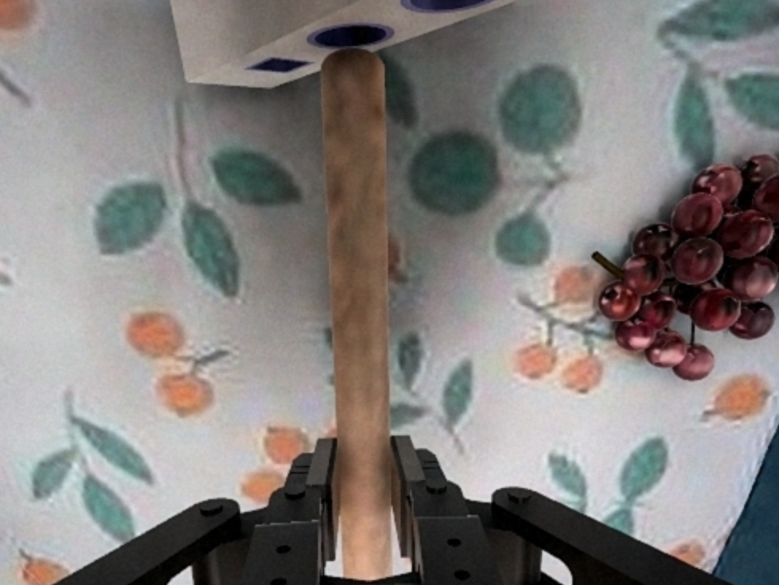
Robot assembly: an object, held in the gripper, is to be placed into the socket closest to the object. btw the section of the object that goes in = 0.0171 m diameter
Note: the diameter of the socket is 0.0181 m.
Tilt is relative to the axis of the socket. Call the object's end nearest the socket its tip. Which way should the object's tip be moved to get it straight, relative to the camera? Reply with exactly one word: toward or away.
toward
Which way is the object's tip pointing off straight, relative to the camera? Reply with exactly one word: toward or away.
away
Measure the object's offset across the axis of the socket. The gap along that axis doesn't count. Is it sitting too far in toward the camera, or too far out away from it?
Too far out away from it
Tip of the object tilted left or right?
Right
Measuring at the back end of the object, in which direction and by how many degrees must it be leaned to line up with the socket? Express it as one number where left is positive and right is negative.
-3°
